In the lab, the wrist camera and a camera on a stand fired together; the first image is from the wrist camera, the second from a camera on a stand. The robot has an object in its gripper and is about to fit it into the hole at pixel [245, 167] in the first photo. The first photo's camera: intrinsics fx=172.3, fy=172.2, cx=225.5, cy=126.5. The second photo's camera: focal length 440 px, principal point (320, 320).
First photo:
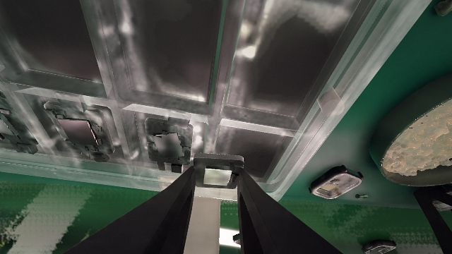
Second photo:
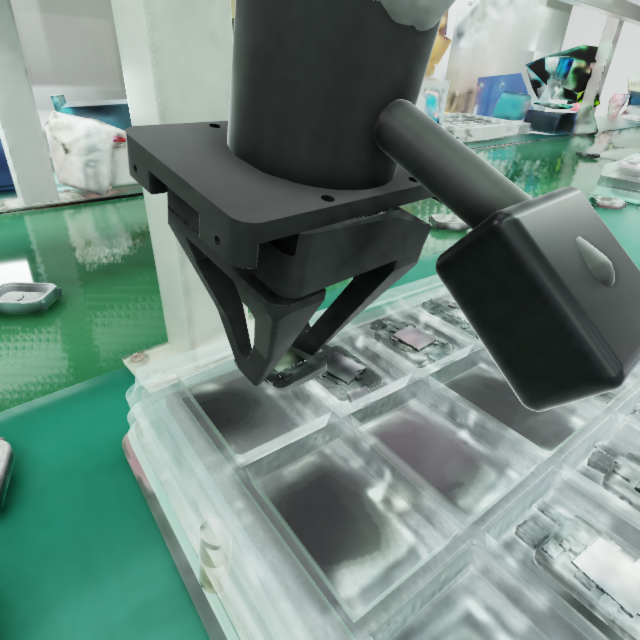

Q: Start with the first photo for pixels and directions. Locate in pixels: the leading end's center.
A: (217, 170)

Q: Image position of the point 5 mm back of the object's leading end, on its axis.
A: (217, 177)

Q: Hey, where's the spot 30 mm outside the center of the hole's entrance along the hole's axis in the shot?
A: (248, 212)

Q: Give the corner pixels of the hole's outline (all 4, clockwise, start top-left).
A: (220, 125), (298, 138), (262, 195), (205, 188)

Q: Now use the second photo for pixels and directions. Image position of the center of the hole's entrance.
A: (249, 390)

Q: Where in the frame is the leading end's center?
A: (280, 367)

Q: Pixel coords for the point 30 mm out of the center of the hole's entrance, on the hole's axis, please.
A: (246, 334)

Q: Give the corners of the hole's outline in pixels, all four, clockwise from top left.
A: (174, 371), (257, 343), (331, 411), (236, 456)

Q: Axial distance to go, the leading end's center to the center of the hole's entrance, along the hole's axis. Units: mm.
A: 4.0 mm

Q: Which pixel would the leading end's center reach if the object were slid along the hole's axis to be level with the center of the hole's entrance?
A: (280, 374)

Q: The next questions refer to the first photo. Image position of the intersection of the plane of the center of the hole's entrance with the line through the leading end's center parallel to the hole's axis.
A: (217, 165)

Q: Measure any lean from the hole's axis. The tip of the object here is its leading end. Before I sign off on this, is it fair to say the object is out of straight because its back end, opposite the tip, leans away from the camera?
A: Yes

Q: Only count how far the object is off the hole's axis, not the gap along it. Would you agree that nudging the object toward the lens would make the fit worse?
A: Yes

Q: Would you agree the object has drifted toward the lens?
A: Yes

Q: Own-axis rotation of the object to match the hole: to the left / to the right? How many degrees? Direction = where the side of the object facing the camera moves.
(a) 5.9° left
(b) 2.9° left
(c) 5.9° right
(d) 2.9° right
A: c

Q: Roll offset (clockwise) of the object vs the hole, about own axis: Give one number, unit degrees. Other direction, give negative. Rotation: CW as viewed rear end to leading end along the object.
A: -5.9
